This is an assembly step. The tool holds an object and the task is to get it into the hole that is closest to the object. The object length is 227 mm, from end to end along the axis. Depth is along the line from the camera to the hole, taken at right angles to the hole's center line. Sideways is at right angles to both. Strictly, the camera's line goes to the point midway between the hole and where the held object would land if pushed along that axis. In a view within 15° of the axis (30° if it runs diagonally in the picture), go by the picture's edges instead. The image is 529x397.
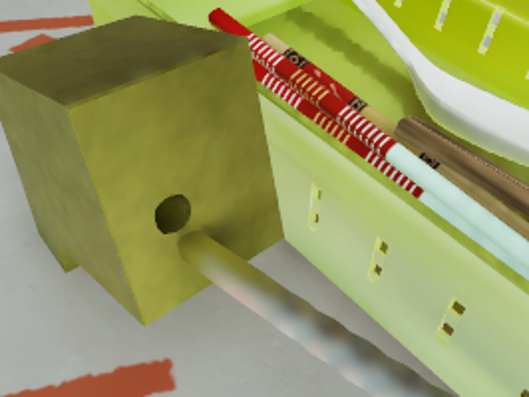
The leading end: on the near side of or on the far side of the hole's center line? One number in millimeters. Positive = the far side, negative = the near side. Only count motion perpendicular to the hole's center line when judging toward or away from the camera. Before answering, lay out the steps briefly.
Leading end at (188, 243), hole at (172, 214)
Gap along the axis ≈ 1.4 mm
Pushed straight in, it lands at (184, 241)
Its miss has a component of 25.0 px to the far side
Scale that way ≈ 4.31 px/mm
Offset = 25.0 / 4.31 = 5.8 mm
Final answer: 5.8
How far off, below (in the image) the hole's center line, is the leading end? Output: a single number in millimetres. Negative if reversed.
2.9
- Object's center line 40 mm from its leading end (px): (347, 353)
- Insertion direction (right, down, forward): [-0.67, -0.28, 0.69]
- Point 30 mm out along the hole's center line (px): (281, 283)
